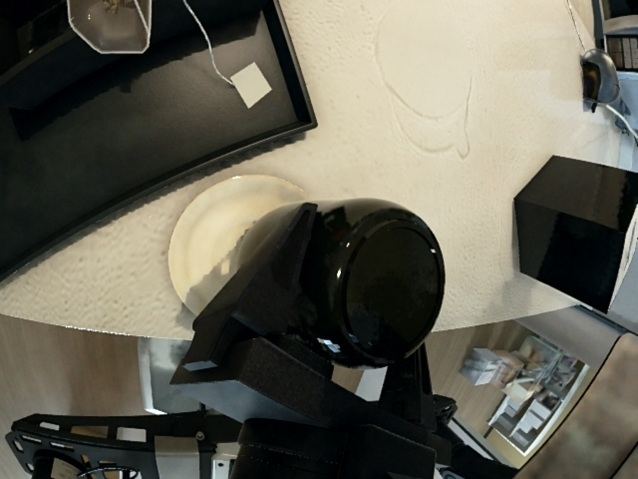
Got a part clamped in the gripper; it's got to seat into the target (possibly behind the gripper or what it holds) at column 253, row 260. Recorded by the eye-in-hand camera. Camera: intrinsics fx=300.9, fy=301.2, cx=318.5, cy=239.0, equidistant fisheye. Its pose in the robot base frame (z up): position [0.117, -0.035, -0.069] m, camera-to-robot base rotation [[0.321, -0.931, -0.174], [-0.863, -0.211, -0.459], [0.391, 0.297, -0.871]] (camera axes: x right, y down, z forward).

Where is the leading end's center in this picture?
(300, 271)
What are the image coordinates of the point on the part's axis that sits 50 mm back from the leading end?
(343, 279)
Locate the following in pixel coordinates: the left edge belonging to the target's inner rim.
(174, 272)
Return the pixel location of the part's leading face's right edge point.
(354, 260)
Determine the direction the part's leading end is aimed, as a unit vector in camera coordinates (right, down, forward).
[-0.50, 0.00, 0.87]
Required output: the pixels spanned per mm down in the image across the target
1.4
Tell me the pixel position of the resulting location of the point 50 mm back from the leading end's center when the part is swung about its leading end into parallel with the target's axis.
(333, 308)
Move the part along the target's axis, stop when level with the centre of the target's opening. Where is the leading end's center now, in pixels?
(291, 261)
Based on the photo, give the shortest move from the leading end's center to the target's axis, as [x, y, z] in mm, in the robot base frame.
[-5.1, 27.5, 0.0]
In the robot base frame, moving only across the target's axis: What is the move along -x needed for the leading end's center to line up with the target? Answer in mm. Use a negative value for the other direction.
+5
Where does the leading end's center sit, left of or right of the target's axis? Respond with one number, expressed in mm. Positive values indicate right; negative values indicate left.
+28
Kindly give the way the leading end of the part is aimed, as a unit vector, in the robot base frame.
[-0.31, 0.03, -0.95]
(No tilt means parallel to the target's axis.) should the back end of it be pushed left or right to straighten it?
left
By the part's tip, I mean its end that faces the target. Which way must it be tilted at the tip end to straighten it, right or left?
right
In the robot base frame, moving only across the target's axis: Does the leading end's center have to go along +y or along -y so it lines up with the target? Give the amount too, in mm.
+y, 27 mm
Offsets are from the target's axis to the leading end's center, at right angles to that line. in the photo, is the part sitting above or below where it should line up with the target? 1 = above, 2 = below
2
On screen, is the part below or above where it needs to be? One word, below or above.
below
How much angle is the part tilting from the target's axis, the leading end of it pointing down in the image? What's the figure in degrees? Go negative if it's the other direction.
+17
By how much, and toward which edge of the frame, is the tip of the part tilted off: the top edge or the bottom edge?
17° toward the bottom edge
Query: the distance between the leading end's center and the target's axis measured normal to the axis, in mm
28 mm
